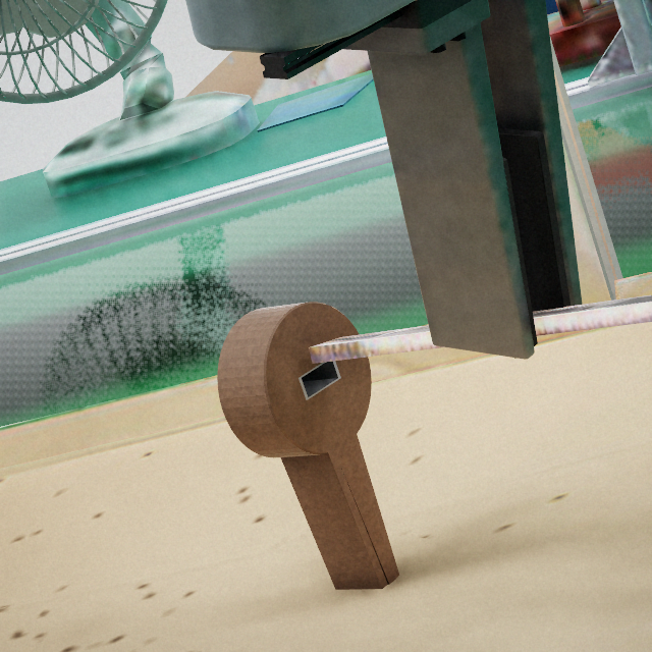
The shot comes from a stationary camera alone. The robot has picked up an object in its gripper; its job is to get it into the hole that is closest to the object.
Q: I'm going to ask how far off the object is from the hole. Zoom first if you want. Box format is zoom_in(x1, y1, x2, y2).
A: zoom_in(240, 250, 470, 480)
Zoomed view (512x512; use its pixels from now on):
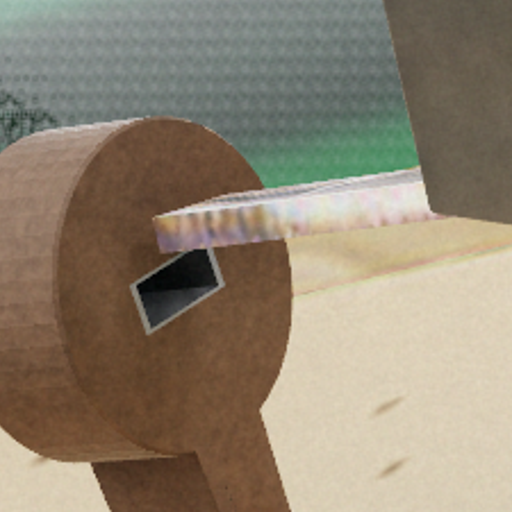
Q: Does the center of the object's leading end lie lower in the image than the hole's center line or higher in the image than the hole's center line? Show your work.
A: Leading end at [188, 224], hole at [177, 285]
Gap along the axis ≈ 3.7 mm
Pushed straight in, it lands at [167, 226]
Its miss has a component of 59.2 px up in the image
Scale that way ≈ 8.02 px/mm
Offset = 59.2 / 8.02 = 7.4 mm
Answer: Higher
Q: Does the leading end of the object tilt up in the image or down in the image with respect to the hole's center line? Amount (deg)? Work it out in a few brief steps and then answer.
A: Leading end at [188, 224]
30 mm back along its center line: [365, 201]
If it were straight, that would be at [367, 205]
The difference has a component of 3.5 px up in the image
At about 8.31 px/mm, that's 3.5 / 8.31 = 0.4 mm
Its back end leans asin(0.4 / 30) = 1° that way, so its leading end points down in the image
Answer: Down, 1 degree
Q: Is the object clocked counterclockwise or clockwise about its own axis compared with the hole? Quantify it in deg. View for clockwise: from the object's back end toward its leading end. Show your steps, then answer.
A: Across its leading end, its midline runs from [184, 206] to [192, 242]
Matched to the hole, that would run from [182, 207] to [194, 241]
So it's rolled about 10° clockwise
Answer: Clockwise, 10 degrees
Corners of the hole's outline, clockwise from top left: [135, 285], [203, 242], [219, 285], [151, 329]
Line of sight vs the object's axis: 45 degrees
